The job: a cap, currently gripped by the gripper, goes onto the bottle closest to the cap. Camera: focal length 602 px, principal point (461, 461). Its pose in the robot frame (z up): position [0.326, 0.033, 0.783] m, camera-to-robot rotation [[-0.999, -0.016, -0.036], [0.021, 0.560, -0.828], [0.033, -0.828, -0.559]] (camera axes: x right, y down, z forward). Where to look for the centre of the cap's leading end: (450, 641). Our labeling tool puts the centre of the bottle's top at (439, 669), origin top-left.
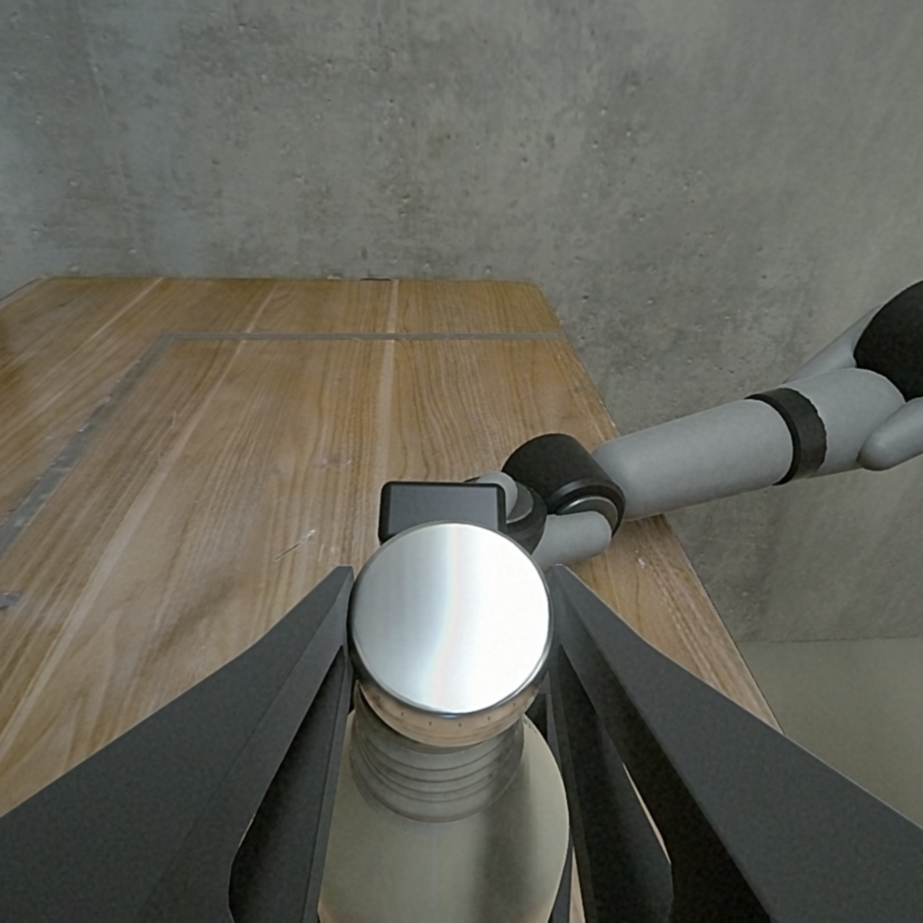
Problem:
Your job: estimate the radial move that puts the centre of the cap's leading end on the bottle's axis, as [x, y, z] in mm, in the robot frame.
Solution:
[2.2, 1.0, 0.0]
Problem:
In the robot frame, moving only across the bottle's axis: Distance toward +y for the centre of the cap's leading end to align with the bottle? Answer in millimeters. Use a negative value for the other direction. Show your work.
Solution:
Move to the right ≈ -2.2 mm, along [-1.00, 0.02, 0.00]
Move further from the camera ≈ -1.0 mm, along [-0.02, -1.00, 0.00]
y: -2.2 × 0.02 + -1.0 × -1.0 = 1.0 mm
=> 1.0
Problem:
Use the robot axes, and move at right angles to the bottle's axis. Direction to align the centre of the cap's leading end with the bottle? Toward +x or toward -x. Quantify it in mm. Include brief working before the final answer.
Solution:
Move to the right ≈ -2.2 mm, along [-1.00, 0.02, 0.00]
Move further from the camera ≈ -1.0 mm, along [-0.02, -1.00, 0.00]
x: -2.2 × -1.0 + -1.0 × -0.02 = 2.2 mm
=> 2.2 mm +x
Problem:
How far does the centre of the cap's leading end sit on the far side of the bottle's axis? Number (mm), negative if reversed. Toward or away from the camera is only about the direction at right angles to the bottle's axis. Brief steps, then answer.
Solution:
Leading end at (450, 641), bottle at (439, 669)
Gap along the axis ≈ 7.4 mm
Pushed straight on, it lands at (449, 665)
Its miss has a component of 4.3 px further from the camera
Scale that way ≈ 4.11 px/mm
Offset = 4.3 / 4.11 = 1.0 mm
=> 1.0
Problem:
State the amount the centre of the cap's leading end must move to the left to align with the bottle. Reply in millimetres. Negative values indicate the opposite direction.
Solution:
2.2
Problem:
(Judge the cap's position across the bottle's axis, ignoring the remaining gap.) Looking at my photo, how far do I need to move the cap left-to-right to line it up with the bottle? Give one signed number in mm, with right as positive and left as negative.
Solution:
-2.2 mm
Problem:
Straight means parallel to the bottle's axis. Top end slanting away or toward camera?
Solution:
toward
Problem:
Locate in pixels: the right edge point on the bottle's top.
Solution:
(520, 671)
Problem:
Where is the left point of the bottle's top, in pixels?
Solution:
(357, 667)
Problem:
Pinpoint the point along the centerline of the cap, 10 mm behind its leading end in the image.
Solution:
(451, 622)
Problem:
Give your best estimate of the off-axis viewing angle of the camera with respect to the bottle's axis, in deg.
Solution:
37
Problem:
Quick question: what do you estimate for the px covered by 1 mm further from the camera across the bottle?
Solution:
4.1
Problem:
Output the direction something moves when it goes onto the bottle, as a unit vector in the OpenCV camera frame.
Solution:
[-0.03, 0.83, 0.56]
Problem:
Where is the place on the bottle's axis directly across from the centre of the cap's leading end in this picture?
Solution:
(439, 645)
